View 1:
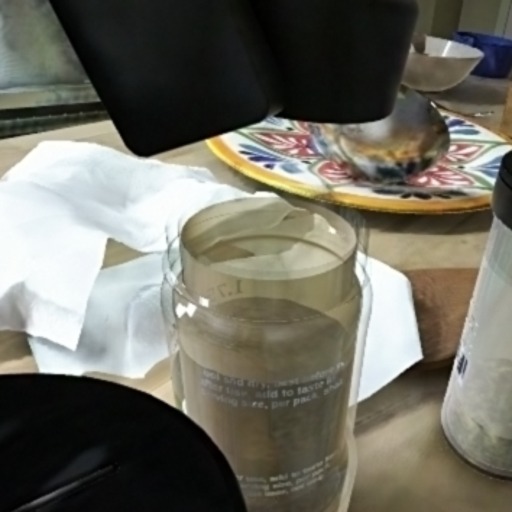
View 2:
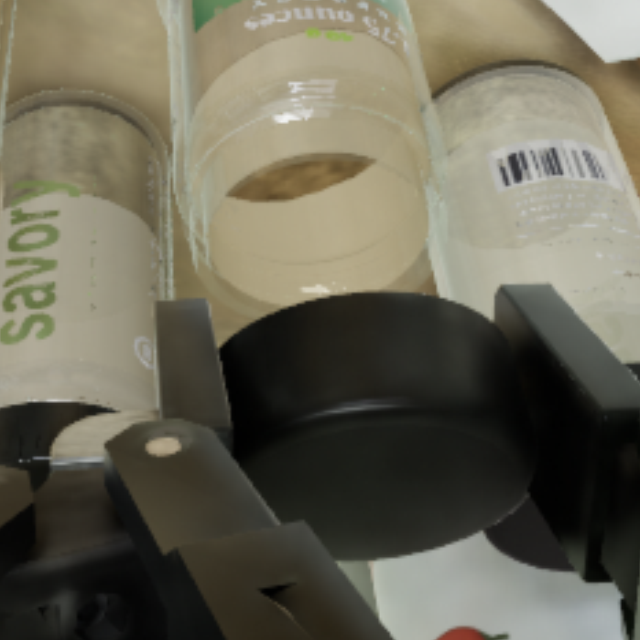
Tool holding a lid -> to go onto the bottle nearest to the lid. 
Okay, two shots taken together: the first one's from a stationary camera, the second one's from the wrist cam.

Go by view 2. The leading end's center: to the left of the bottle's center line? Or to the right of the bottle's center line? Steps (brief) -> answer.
Leading end at (354, 380), bottle at (319, 244)
Gap along the axis ≈ 25.7 mm
Pushed straight on, it lands at (331, 241)
Its miss has a component of 13.0 px to the right
Scale that way ≈ 6.95 px/mm
Offset = 13.0 / 6.95 = 1.9 mm
Final answer: Right
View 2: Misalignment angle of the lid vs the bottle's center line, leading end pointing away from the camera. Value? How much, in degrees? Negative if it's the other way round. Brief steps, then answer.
Leading end at (354, 380)
10 mm back along its center line: (364, 447)
If it were straight, that would be at (364, 443)
The difference has a component of 4.7 px further from the camera
At about 4.56 px/mm, that's 4.7 / 4.56 = 1.0 mm
Its tail end leans asin(1.0 / 10) = 6° that way, so its leading end points nearer to the camera
Final answer: -6
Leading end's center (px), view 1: (273, 78)
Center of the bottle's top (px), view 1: (272, 223)
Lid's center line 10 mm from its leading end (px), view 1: (281, 11)
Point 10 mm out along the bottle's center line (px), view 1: (272, 173)
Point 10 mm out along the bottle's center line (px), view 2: (326, 295)
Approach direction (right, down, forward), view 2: [-0.01, -0.71, 0.70]
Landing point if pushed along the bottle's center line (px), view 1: (272, 219)
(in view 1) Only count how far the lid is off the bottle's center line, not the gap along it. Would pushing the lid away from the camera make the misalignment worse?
Yes
